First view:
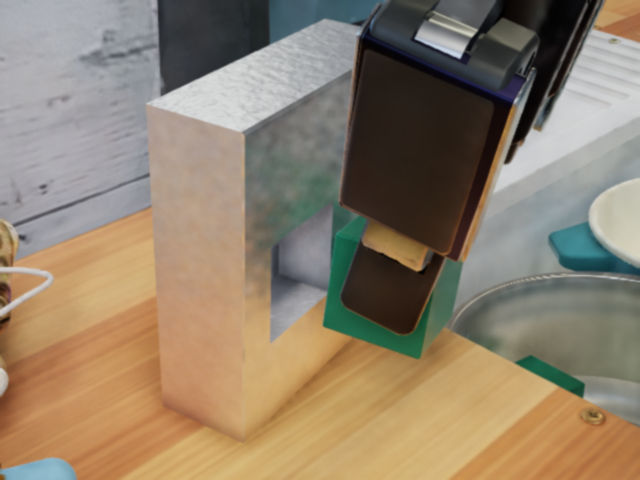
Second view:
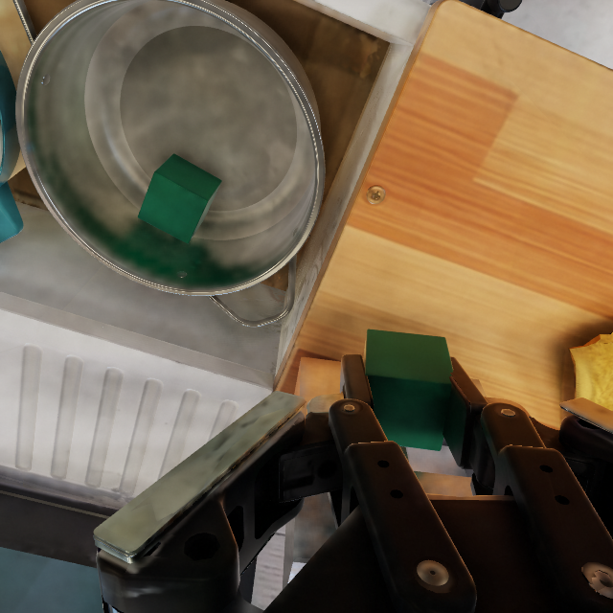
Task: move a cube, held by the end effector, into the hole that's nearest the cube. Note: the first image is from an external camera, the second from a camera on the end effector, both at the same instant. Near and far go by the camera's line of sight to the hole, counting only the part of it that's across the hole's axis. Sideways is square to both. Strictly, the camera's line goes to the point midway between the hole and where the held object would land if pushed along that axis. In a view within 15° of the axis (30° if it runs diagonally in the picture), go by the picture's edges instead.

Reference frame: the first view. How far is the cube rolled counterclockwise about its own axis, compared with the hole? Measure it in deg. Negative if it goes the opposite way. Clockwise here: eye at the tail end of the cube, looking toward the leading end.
-7.2

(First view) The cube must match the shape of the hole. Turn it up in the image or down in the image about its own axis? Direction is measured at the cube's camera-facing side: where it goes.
down

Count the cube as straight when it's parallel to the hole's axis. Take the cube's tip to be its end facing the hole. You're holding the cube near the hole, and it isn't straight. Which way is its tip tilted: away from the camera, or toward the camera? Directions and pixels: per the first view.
toward

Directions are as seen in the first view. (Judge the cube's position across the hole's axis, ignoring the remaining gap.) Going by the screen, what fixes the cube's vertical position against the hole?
Bring it lower

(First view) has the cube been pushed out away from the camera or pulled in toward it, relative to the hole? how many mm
pushed out away from the camera, 18 mm

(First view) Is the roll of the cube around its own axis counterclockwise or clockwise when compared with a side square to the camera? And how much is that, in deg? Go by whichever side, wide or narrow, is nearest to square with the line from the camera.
counterclockwise, 27.0 deg

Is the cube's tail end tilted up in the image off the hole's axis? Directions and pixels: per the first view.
yes

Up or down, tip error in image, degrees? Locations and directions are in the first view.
Down 1.6°
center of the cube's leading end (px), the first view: (349, 262)
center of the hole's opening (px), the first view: (302, 271)
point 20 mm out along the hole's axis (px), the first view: (366, 294)
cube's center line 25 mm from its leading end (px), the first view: (431, 288)
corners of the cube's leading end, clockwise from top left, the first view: (335, 232), (375, 200), (361, 288), (321, 327)
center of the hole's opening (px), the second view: (443, 441)
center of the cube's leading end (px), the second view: (396, 418)
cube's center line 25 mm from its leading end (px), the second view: (406, 363)
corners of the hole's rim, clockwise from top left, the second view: (397, 408), (470, 417), (495, 480), (410, 470)
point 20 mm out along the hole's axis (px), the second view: (460, 402)
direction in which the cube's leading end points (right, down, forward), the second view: [-0.04, 0.88, 0.48]
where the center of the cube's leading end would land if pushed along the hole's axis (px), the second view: (393, 426)
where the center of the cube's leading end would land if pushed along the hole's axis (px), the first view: (335, 257)

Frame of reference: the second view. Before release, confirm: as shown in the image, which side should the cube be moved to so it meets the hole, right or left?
Right

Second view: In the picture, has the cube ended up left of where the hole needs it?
Yes
